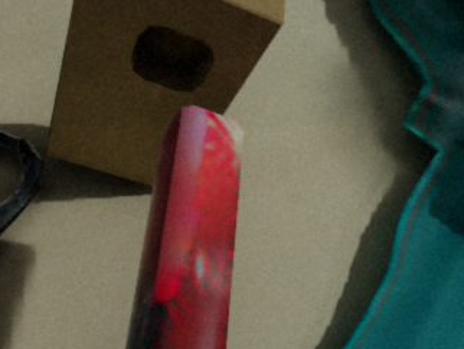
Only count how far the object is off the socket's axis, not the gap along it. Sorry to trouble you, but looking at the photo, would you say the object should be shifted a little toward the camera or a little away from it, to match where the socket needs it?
toward
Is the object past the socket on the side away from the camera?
Yes
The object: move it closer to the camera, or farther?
Closer
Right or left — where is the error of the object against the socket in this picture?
Right
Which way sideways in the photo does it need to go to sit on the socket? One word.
left
